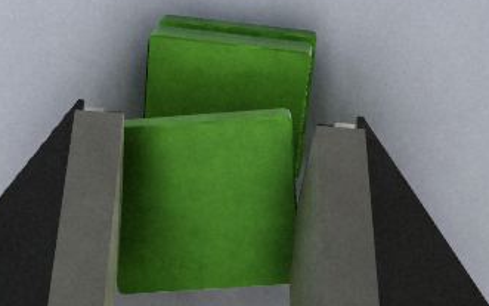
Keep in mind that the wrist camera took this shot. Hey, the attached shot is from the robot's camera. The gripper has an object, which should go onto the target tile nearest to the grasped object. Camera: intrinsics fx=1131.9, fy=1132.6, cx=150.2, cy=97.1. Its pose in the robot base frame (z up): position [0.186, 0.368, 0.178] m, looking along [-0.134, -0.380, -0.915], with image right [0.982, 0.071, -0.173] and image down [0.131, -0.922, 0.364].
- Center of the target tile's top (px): [221, 118]
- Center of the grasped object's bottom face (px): [201, 199]
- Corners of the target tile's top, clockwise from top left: [147, 33], [312, 52], [294, 201], [138, 180]
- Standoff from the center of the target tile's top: 28 mm
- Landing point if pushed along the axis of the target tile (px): [224, 120]
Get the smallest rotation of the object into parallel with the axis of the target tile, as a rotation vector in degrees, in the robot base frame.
[0, -8, 0]
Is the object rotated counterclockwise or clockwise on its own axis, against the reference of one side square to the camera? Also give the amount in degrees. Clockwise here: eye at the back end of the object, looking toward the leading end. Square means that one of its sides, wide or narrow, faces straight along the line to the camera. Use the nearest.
Counterclockwise, 5 degrees
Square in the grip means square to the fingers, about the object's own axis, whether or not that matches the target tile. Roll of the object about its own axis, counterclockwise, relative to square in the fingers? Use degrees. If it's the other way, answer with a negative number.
9
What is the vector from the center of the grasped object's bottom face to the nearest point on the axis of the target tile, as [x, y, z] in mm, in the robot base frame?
[-0.5, 0.3, 0.0]
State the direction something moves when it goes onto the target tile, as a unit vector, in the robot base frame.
[0.00, 0.00, -1.00]
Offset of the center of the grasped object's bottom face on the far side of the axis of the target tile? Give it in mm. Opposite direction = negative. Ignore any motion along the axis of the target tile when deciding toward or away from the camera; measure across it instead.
0
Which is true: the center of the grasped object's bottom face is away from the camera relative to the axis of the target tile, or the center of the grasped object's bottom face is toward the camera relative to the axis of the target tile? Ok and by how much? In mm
0 mm
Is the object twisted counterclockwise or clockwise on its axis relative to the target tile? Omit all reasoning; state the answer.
Counterclockwise
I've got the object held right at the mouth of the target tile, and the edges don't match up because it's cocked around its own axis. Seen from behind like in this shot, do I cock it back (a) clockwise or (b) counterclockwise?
a
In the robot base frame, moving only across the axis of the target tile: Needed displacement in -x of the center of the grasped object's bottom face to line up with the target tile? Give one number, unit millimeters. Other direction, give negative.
1
